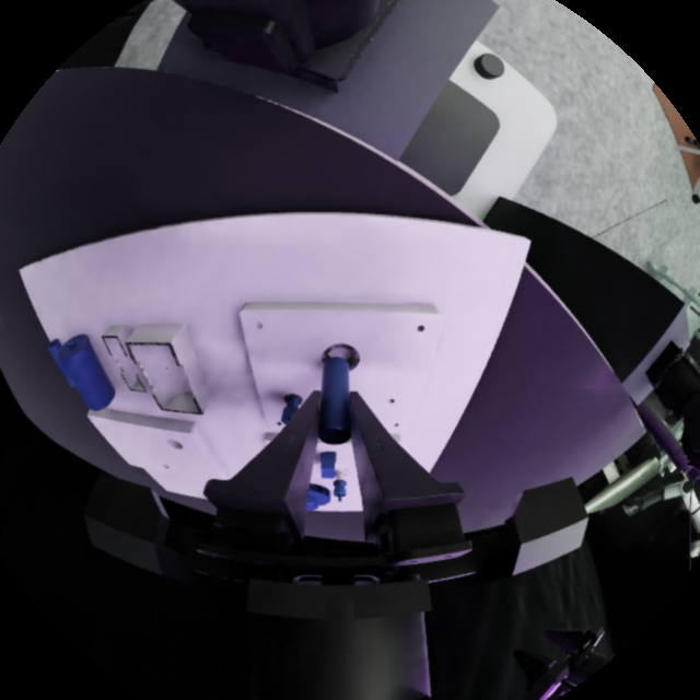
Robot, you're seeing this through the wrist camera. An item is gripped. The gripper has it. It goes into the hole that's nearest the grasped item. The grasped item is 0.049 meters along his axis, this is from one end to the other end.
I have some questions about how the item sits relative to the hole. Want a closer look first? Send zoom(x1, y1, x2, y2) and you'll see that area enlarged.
zoom(280, 300, 420, 440)
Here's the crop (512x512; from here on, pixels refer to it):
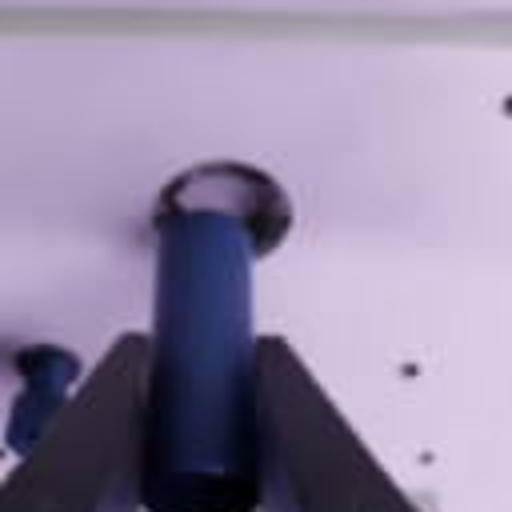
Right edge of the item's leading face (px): (252, 243)
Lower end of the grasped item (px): (203, 243)
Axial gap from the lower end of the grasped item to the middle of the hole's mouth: 2.7 mm
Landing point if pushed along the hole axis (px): (204, 231)

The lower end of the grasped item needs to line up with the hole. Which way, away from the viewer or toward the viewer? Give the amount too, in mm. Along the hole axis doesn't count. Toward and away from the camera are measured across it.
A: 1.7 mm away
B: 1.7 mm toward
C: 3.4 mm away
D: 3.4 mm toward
D

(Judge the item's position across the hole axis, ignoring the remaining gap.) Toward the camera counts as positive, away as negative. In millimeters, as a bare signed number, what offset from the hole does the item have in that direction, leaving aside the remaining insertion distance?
-3.4
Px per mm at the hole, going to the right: 6.2

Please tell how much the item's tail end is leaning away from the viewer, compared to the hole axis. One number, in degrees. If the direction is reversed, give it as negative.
0.8
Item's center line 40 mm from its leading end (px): (200, 446)
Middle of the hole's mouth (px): (222, 216)
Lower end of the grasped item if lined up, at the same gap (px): (222, 227)
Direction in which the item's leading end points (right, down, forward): [-0.03, -0.64, 0.77]

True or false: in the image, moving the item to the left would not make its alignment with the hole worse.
False
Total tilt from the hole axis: 0.8°
